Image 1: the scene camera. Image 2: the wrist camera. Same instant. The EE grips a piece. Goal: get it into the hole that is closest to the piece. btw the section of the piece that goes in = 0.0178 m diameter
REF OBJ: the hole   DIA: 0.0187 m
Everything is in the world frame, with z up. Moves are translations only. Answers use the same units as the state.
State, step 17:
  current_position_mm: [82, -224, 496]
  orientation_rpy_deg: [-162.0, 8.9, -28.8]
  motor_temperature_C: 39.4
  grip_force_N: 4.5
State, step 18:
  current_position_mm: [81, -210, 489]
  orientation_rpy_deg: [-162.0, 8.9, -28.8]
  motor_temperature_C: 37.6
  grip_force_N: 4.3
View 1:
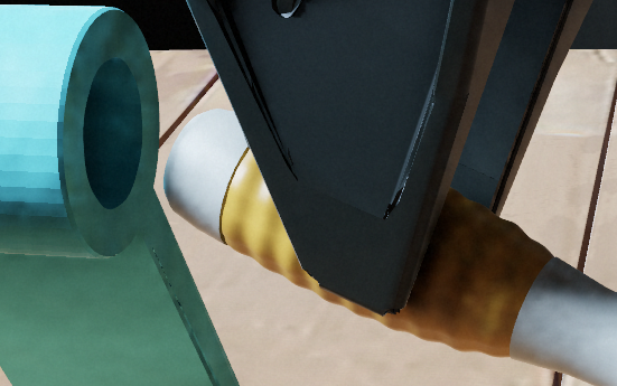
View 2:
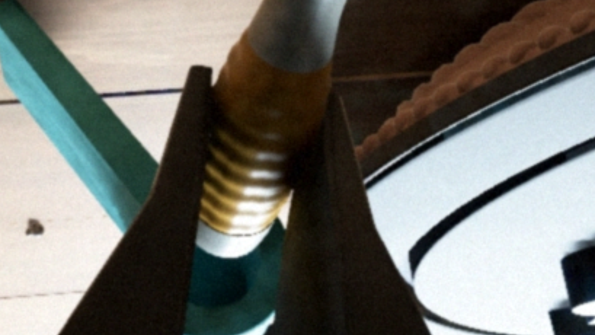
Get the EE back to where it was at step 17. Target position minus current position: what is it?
[1, -14, 7]

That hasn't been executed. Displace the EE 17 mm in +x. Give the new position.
[98, -210, 489]
